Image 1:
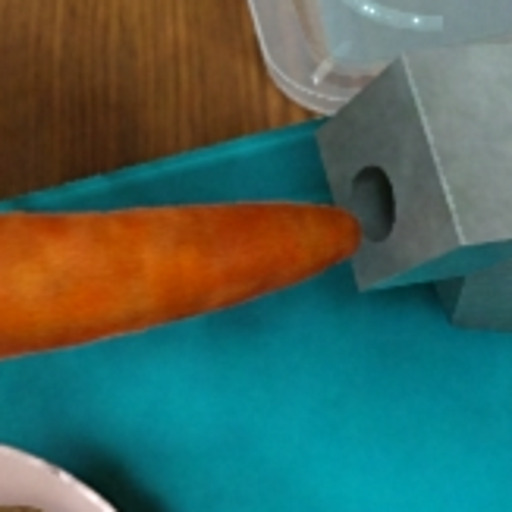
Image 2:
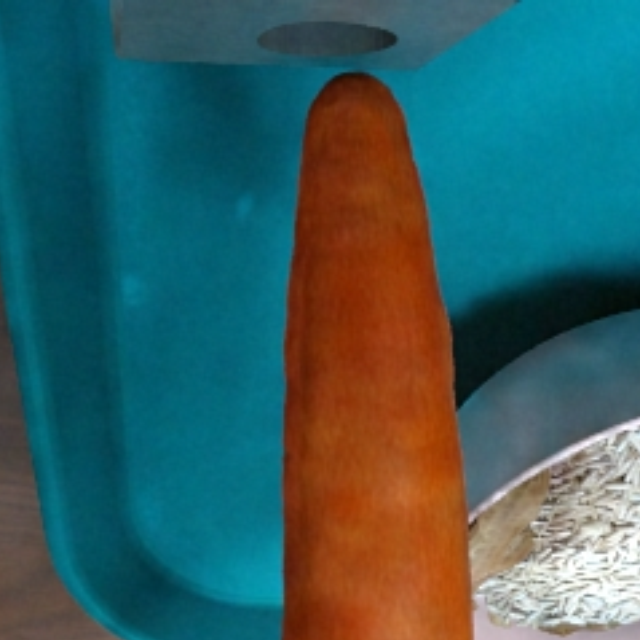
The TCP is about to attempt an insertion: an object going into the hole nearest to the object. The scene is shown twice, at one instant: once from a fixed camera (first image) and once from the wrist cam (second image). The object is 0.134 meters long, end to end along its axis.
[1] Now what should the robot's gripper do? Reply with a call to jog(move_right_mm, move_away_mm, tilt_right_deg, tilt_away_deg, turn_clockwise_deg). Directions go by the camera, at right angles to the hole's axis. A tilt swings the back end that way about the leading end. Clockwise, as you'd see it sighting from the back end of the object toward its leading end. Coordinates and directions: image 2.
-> jog(-2.5, -4.7, 0, 0, 0)
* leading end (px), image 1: (358,231)
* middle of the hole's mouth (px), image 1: (372,204)
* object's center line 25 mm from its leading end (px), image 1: (231,248)
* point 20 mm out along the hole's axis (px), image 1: (270,217)
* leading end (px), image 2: (354,68)
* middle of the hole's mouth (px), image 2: (327,40)
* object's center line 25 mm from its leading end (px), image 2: (362,319)
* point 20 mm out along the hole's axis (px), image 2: (336,257)
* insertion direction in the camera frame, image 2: [-0.03, -0.96, -0.27]
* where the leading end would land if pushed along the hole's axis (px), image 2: (353,51)
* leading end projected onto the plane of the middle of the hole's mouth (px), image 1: (366,230)
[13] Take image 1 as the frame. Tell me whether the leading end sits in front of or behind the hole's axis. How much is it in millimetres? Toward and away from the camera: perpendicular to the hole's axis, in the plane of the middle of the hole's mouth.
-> 2.8 mm behind
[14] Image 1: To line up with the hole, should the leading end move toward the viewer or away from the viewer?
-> toward
